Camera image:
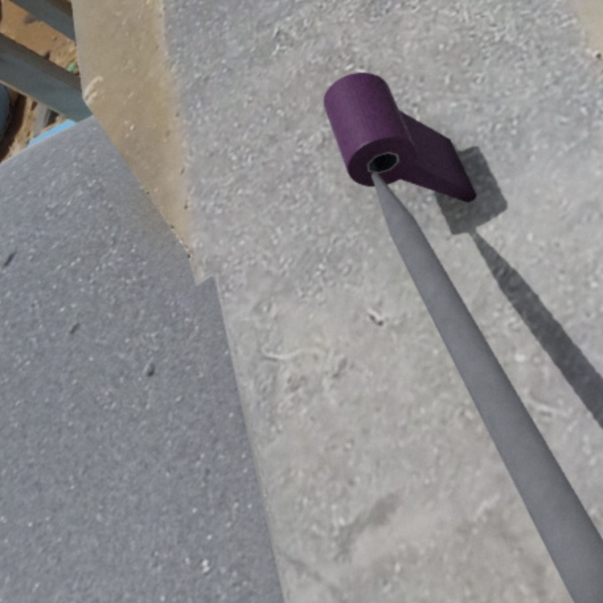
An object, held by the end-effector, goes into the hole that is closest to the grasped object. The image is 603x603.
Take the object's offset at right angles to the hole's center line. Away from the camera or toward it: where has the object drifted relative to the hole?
Away from it
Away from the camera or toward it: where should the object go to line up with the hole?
Toward it
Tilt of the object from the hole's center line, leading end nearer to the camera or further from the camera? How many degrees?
Further, 11.6°
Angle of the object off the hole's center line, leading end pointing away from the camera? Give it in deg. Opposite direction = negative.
+11.6
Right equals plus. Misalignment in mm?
-4 mm
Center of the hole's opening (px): [383, 163]
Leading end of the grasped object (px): [374, 175]
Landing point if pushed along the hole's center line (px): [373, 171]
